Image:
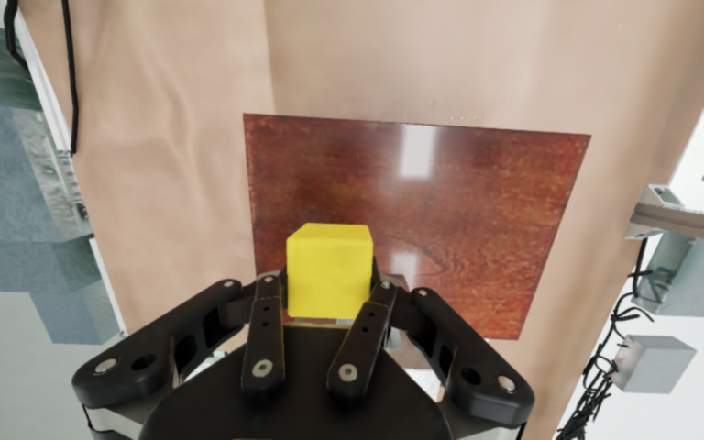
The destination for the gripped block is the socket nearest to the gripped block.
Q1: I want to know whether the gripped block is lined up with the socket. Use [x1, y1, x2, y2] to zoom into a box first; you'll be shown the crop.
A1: [160, 160, 430, 430]
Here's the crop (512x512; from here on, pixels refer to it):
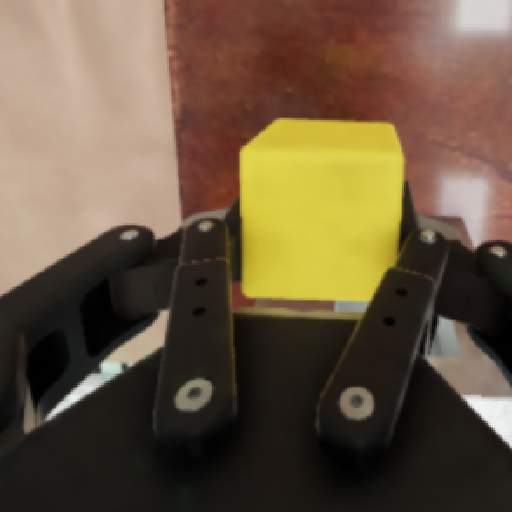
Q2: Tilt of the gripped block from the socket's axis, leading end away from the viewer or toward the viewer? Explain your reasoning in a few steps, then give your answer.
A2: If it were straight, the gripped block would be seen about 53° from end-on
It's seen about 61° from end-on
Its tail end leans 61 - 53 = 8° away from the viewer, so its leading end points toward the viewer
Answer: Toward
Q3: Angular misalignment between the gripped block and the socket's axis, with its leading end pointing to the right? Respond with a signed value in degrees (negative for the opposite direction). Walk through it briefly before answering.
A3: Leading end at x=326, y=262
50 mm back along its center line: x=329, y=133
If it were straight, that would be at x=328, y=139
The difference has a component of 1.0 px to the left
At about 2.84 px/mm, that's 1.0 / 2.84 = 0.4 mm
Its tail end leans asin(0.4 / 50) = 0° that way
Answer: 0
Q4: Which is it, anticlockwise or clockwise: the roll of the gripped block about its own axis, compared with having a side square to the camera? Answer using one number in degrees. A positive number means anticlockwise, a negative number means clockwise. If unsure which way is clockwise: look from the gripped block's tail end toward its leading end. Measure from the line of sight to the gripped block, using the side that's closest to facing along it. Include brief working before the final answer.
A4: Across its leading end, its midline runs from x=260, y=259 to x=391, y=264
Square to the camera, that would run from x=259, y=262 to x=391, y=261
So it's rolled about 5° clockwise
Answer: -5
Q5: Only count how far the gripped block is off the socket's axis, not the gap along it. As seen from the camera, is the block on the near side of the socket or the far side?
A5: near
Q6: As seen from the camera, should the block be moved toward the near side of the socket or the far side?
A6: far
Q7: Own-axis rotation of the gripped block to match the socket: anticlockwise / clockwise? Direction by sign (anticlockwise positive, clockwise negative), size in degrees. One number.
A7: 0
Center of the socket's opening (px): x=392, y=306
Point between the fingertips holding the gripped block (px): x=330, y=197
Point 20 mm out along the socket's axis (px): x=395, y=268
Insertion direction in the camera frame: [-0.04, 0.96, 0.29]
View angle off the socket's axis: 48 degrees
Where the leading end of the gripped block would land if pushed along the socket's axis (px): x=325, y=337
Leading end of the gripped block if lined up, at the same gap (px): x=397, y=236
